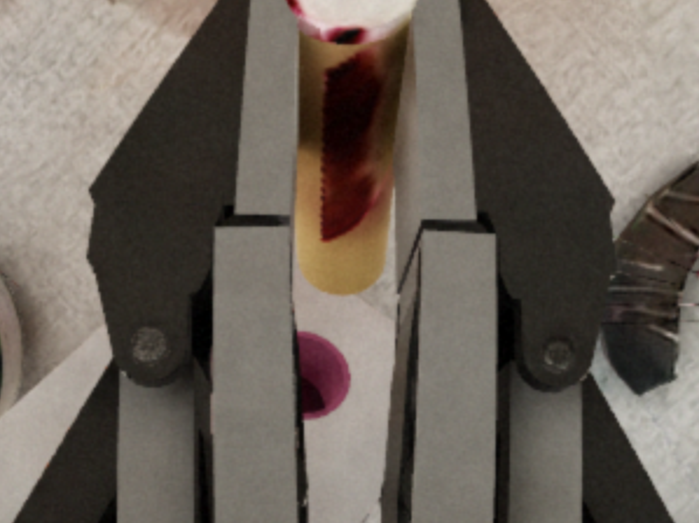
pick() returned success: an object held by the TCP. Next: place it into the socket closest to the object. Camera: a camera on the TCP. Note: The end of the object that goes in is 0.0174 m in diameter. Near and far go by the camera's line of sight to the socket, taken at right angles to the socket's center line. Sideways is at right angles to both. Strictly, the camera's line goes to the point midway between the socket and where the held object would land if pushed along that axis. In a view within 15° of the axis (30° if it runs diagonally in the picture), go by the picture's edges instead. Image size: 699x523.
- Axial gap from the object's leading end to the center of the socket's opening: 35.3 mm
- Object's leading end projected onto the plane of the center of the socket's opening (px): (303, 343)
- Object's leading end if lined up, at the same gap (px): (342, 291)
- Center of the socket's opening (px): (302, 374)

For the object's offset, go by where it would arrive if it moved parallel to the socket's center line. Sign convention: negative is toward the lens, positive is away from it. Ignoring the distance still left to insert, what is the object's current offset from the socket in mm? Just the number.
7.5

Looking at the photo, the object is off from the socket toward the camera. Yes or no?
No

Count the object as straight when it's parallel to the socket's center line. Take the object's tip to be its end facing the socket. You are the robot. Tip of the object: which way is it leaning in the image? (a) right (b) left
a
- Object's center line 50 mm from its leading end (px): (347, 87)

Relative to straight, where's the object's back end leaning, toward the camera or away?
It's leaning toward the camera.
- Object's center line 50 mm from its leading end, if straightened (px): (423, 70)
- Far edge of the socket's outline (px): (317, 341)
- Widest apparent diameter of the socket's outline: 85 px
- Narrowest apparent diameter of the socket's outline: 74 px
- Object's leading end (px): (341, 257)
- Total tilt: 15 degrees
